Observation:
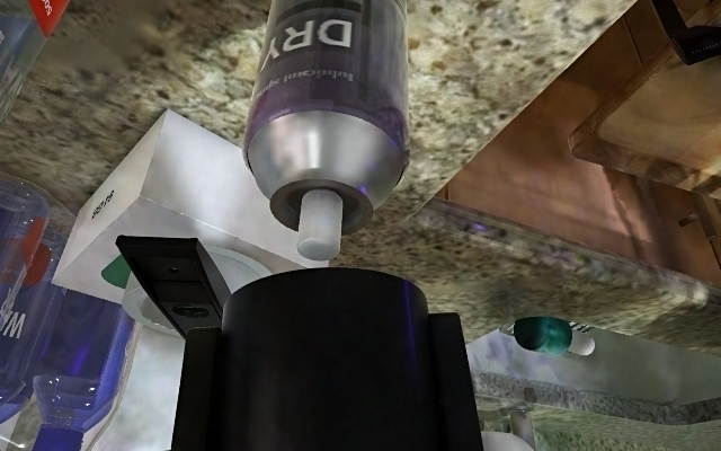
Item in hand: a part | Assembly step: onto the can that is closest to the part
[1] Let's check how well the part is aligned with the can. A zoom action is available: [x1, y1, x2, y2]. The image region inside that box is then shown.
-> [180, 161, 470, 451]
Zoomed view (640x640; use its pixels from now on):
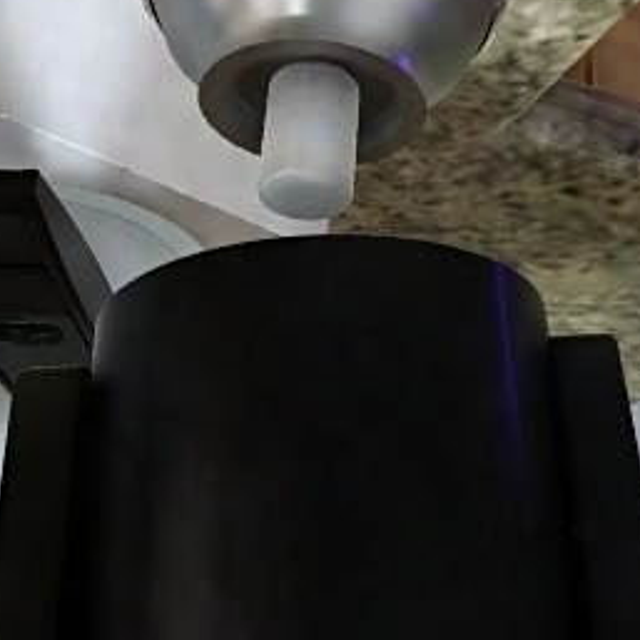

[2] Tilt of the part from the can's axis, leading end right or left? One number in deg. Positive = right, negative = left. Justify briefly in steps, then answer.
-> Leading end at (324, 332)
30 mm back along its center line: (331, 609)
If it were straight, that would be at (303, 608)
The difference has a component of 27.8 px right
At about 9.8 px/mm, that's 27.8 / 9.8 = 2.8 mm
Its rear end leans asin(2.8 / 30) = 5° that way, so its leading end points left
=> -5
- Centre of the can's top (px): (304, 202)
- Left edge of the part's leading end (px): (97, 336)
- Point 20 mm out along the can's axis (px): (290, 354)
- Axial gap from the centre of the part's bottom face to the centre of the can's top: 17.2 mm
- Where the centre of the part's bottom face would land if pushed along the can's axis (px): (334, 203)
